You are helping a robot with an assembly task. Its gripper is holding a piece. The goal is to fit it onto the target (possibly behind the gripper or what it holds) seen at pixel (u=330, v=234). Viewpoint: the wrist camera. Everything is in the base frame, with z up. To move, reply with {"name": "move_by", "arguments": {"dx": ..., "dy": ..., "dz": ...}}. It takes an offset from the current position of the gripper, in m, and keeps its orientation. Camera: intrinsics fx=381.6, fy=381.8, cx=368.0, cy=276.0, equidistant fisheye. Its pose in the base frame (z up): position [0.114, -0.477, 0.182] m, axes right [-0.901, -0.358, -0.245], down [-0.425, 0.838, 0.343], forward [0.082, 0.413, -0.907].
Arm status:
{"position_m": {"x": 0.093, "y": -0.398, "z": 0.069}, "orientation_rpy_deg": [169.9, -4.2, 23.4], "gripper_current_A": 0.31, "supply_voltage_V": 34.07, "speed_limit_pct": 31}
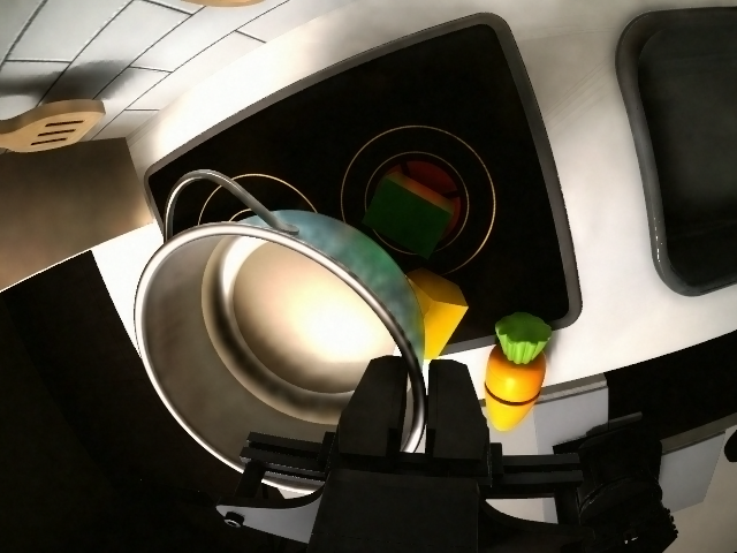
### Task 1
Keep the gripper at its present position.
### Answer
{"name": "move_by", "arguments": {"dx": 0.000, "dy": 0.000, "dz": 0.000}}

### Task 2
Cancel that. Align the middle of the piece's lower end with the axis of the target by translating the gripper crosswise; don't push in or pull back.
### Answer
{"name": "move_by", "arguments": {"dx": 0.021, "dy": -0.017, "dz": 0.000}}
